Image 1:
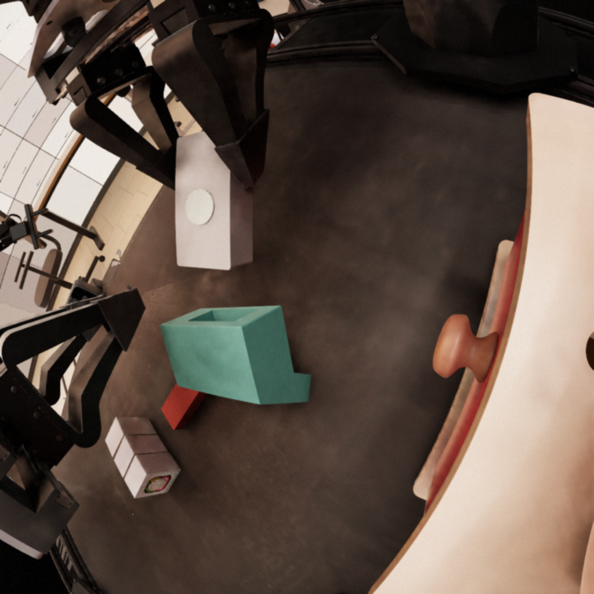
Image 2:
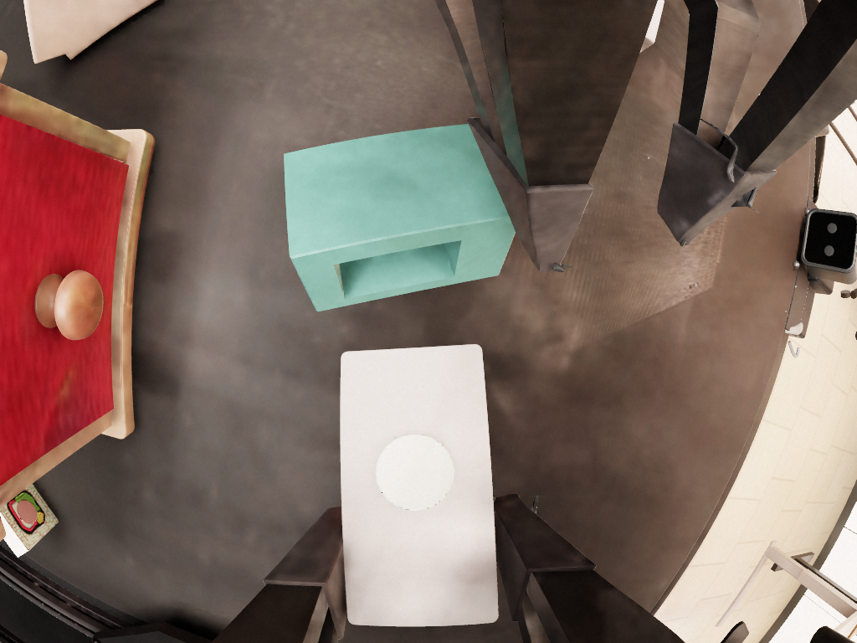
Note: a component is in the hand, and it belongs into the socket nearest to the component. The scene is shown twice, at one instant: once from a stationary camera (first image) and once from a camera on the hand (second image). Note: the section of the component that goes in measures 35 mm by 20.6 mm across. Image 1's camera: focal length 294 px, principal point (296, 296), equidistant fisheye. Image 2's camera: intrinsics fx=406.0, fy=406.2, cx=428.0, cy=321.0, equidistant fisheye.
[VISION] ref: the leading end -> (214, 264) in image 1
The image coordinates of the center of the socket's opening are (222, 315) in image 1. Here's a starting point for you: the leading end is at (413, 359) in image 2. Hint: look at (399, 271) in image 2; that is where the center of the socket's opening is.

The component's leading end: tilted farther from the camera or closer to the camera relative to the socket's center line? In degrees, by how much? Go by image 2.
0 degrees
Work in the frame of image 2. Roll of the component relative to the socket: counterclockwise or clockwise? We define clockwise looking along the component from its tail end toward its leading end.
counterclockwise
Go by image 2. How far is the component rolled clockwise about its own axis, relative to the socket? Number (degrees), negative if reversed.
-6
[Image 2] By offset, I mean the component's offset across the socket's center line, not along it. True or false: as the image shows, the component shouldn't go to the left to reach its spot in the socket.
True
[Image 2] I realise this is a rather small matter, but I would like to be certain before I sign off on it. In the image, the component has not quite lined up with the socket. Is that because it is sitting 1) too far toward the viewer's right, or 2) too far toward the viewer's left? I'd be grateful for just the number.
2
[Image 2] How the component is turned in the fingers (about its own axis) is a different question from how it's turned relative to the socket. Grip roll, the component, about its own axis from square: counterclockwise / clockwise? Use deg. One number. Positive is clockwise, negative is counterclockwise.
-4
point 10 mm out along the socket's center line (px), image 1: (218, 297)
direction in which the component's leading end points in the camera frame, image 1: [-0.02, 0.96, 0.27]
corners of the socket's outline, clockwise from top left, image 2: (333, 264), (461, 240), (454, 277), (344, 299)
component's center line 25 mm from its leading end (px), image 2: (417, 452)
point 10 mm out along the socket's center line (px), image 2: (406, 301)
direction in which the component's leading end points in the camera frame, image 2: [-0.04, -0.93, 0.36]
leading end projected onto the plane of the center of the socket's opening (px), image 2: (393, 272)
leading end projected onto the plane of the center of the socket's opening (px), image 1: (224, 314)
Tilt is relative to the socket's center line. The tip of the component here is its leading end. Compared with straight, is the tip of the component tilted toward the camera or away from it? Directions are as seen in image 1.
The tip is tilted 7° away from the camera.
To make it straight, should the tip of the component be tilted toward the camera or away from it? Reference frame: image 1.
The tip should be tilted 7° toward the camera.
